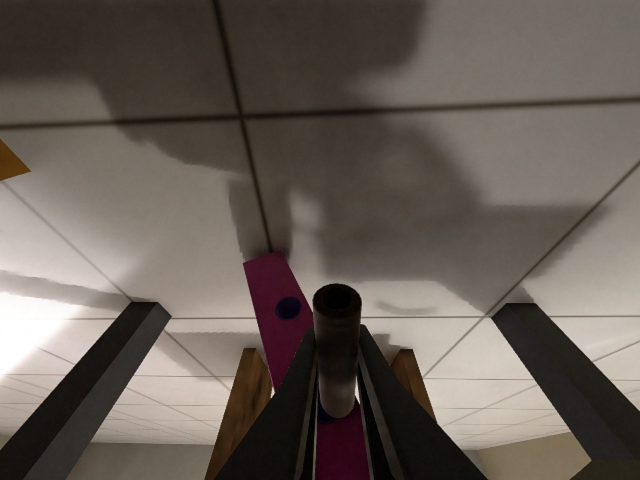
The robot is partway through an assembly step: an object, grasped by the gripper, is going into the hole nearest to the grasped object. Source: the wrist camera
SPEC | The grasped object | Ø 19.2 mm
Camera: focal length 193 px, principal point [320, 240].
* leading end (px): [337, 397]
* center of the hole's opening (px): [325, 398]
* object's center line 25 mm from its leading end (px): [337, 371]
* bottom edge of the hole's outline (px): [325, 421]
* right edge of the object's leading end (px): [354, 396]
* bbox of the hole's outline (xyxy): [308, 378, 342, 420]
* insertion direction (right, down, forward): [0.04, 0.78, 0.63]
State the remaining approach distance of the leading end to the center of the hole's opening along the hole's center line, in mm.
Unclear when looking along the axis: probably 6 to 22 mm. A side view would settle it.
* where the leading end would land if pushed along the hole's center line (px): [337, 400]
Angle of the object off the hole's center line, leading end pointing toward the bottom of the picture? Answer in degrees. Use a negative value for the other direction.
+12
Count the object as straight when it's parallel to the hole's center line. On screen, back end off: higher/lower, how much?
Higher, 12°
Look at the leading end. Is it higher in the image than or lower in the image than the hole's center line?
lower
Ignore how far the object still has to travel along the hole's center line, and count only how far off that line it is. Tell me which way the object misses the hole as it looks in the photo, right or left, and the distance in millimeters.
Right, 6.9 millimeters
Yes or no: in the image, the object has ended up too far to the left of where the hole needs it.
No
